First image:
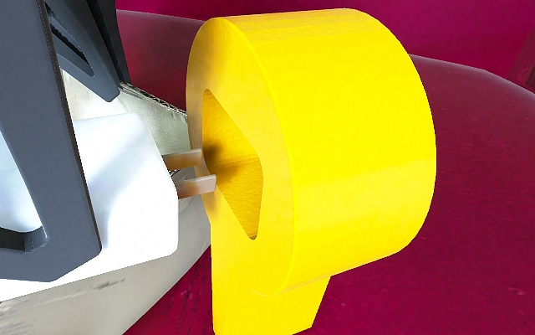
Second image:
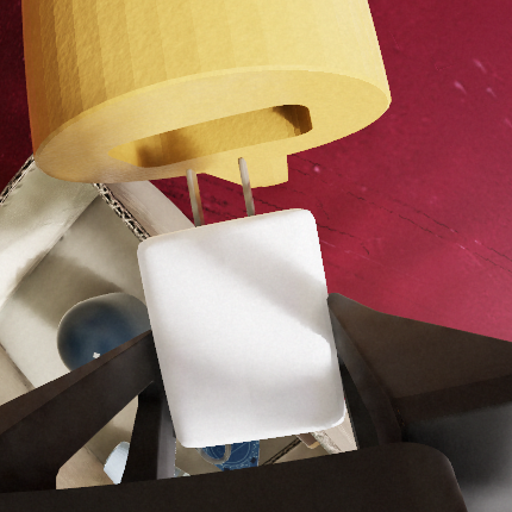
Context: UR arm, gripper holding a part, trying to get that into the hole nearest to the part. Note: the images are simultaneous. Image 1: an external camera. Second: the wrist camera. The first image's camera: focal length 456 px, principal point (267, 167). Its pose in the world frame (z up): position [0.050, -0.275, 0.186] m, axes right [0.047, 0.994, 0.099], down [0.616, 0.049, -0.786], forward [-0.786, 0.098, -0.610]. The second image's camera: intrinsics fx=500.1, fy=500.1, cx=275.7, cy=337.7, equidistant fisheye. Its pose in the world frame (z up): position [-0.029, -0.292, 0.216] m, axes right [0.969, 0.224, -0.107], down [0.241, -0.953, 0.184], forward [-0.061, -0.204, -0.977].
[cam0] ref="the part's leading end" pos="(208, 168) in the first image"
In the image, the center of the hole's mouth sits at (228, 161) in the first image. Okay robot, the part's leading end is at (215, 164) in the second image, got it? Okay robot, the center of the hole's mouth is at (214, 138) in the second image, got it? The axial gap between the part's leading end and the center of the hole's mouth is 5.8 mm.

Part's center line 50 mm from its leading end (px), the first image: (26, 206)
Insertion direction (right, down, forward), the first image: [0.89, -0.20, 0.40]
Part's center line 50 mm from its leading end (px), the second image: (253, 367)
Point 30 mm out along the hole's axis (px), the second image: (236, 262)
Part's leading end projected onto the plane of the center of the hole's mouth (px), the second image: (211, 141)
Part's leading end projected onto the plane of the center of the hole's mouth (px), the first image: (226, 165)
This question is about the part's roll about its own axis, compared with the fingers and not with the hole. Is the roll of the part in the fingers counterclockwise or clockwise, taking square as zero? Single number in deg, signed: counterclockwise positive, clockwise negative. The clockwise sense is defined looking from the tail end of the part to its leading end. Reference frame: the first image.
-1
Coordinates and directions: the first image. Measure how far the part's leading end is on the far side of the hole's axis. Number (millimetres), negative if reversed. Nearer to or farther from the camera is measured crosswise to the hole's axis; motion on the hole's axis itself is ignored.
2.3
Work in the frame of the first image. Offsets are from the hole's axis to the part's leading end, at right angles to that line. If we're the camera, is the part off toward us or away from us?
away from us
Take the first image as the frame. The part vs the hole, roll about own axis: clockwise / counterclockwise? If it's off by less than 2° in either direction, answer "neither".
Clockwise
